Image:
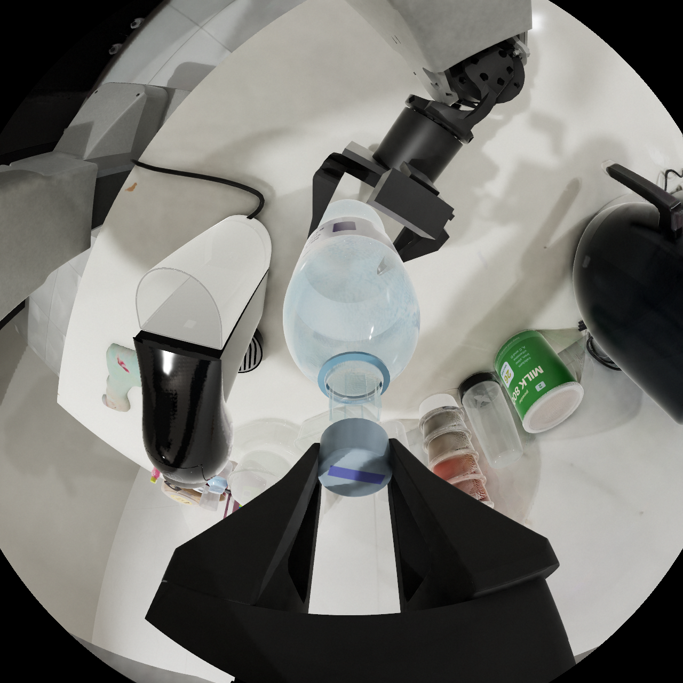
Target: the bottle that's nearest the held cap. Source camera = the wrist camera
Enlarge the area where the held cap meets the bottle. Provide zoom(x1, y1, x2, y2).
zoom(280, 370, 420, 510)
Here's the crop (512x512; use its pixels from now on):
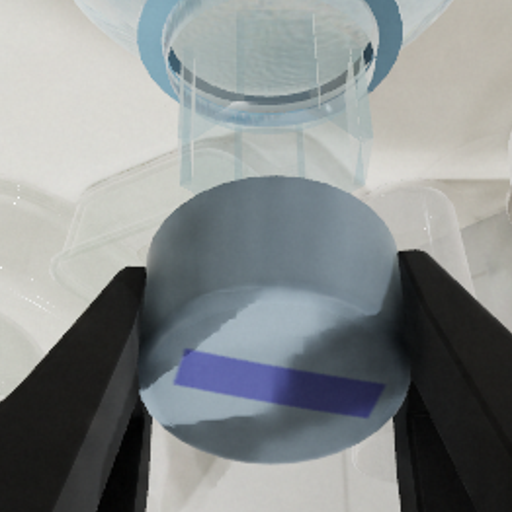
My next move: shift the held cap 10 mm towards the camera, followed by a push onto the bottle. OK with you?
No. Swing the held cap's rear end 17° away from the camera, pivoting on its leading end. Then make that move, and slide it straight on.
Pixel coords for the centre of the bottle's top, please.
x=274, y=163
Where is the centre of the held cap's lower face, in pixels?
x=272, y=276
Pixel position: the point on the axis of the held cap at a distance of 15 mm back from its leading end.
x=274, y=372
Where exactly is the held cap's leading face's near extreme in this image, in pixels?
x=270, y=175
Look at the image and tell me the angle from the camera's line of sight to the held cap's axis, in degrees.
42°
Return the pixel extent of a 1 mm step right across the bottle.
9.1
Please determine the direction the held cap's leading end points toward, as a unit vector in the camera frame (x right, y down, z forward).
[0.03, -0.35, 0.94]
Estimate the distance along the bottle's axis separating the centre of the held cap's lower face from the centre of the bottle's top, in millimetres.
9 mm
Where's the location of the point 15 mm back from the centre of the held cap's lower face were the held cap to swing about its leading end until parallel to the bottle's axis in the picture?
x=275, y=395
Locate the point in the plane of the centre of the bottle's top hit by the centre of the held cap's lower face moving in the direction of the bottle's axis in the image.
x=271, y=211
